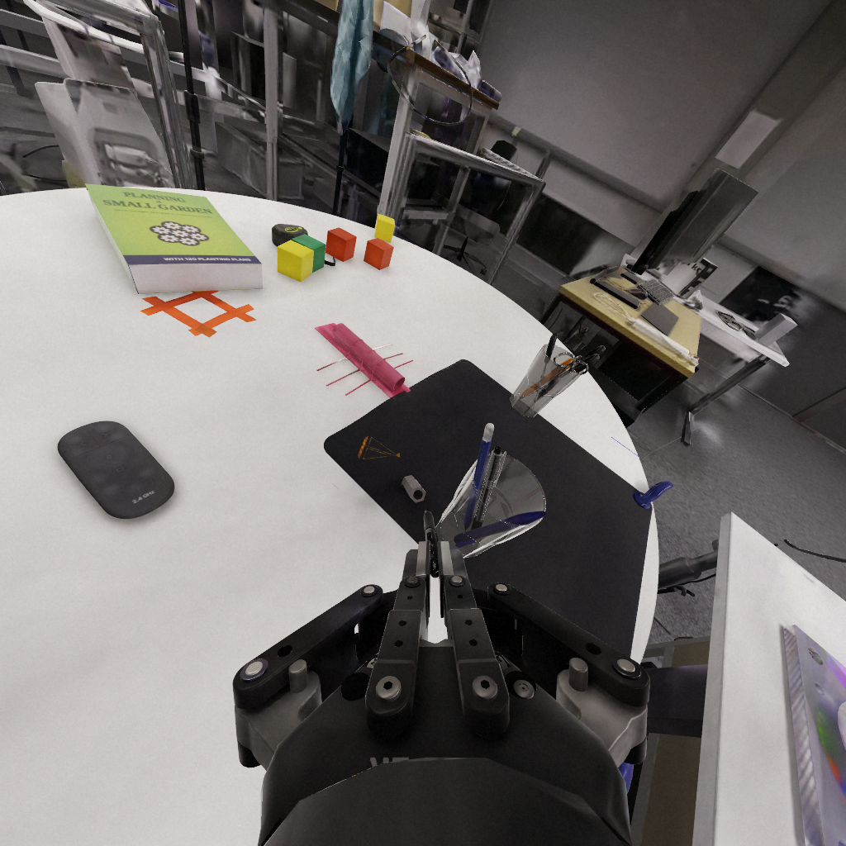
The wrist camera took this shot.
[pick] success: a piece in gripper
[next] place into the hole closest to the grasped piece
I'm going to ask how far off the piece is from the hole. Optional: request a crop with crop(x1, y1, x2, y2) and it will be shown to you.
crop(370, 450, 470, 550)
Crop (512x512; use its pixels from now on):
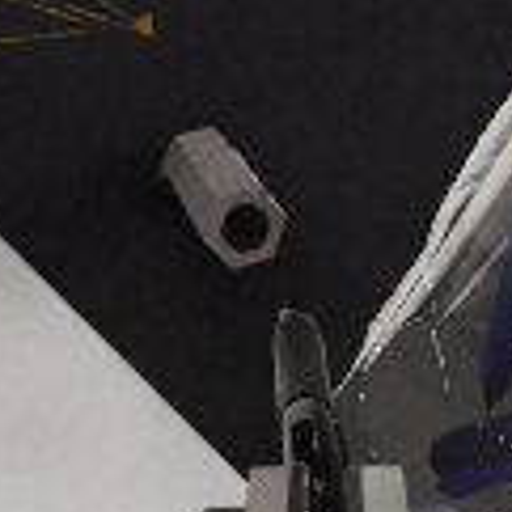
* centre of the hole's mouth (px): (245, 227)
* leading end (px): (292, 299)
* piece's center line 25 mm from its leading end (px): (297, 338)
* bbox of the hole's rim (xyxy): [221, 203, 269, 252]
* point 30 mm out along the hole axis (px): (275, 271)
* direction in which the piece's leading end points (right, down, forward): [-0.02, 0.01, 1.00]

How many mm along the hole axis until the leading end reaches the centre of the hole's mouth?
Hard to tell at this size: roughly 13 to 48 mm. A closer look would settle it.
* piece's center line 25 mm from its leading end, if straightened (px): (323, 345)
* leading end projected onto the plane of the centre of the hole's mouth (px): (262, 255)
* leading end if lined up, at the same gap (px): (274, 270)

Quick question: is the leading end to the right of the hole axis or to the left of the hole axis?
right

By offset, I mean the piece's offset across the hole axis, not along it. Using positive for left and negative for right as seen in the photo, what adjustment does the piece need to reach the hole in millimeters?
+3.6 mm

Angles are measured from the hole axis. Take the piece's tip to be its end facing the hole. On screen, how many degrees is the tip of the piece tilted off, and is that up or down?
3°, down

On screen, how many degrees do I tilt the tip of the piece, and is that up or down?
3°, up

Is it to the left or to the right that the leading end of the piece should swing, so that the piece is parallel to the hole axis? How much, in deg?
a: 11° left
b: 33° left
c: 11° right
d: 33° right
a

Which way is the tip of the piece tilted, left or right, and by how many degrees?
Right, 11 degrees

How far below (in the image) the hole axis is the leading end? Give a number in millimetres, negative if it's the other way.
+6.0

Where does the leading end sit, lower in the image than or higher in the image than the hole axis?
lower
